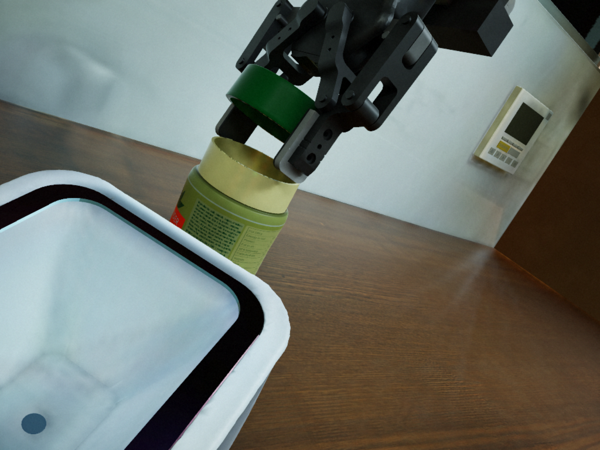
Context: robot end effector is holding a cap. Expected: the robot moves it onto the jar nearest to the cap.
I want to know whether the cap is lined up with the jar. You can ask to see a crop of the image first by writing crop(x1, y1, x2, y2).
crop(180, 30, 390, 240)
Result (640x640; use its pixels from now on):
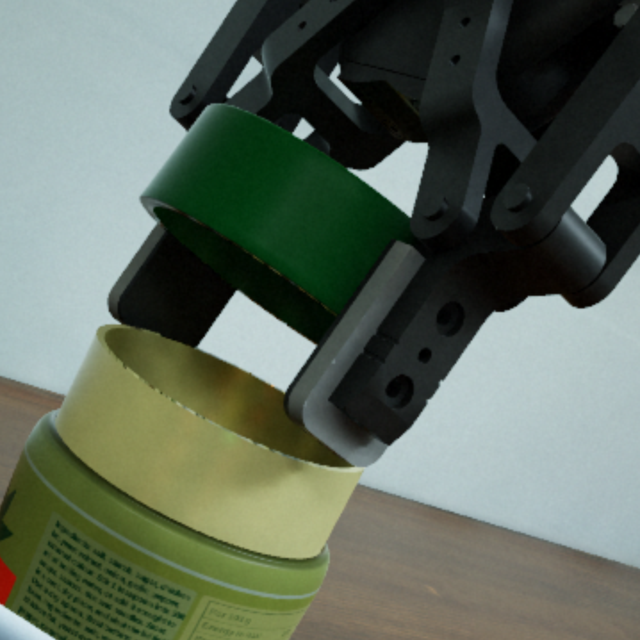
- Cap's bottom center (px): (280, 300)
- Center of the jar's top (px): (234, 396)
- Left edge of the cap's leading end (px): (138, 199)
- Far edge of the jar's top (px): (247, 370)
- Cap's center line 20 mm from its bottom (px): (336, 218)
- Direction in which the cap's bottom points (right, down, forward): [-0.56, 0.83, 0.00]
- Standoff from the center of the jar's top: 22 mm
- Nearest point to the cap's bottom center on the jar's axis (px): (282, 300)
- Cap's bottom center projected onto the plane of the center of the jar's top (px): (232, 396)
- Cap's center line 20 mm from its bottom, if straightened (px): (325, 210)
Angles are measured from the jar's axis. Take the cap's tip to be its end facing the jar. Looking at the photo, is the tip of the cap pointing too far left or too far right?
It's pointing too far left.
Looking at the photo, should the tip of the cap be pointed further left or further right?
It should be pointed further right.
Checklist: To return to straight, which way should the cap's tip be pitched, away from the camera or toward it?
The tip should be pitched 15° away from the camera.
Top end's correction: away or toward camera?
toward
